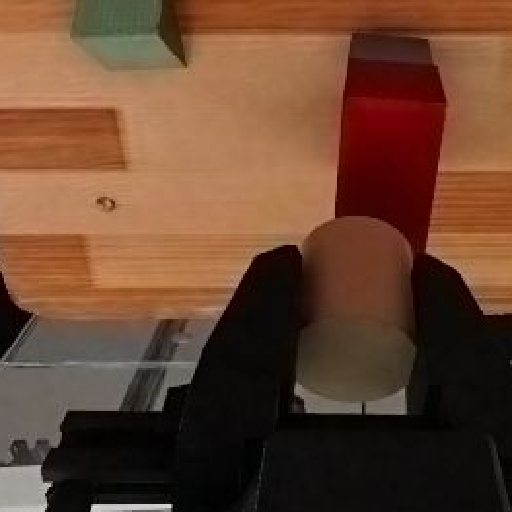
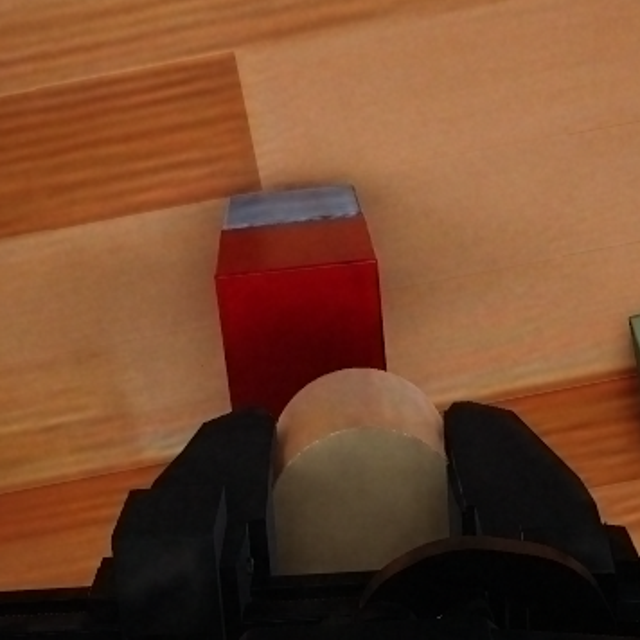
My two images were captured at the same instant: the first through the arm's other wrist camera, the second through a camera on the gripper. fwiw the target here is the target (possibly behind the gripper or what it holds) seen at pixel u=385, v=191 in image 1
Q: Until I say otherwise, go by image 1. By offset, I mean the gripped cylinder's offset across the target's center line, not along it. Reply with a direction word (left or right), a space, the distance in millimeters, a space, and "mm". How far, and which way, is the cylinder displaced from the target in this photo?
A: left 7.6 mm
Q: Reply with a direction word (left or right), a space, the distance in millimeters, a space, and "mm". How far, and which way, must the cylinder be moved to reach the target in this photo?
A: right 7.6 mm
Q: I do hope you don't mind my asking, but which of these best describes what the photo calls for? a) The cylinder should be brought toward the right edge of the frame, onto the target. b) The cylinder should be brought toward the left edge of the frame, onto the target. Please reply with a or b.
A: a
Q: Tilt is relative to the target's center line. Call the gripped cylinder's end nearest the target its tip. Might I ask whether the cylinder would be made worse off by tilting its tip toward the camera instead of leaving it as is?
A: Yes
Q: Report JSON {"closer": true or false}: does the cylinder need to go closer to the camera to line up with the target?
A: {"closer": true}
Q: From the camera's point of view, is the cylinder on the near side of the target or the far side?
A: The far side.
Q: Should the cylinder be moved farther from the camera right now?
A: No
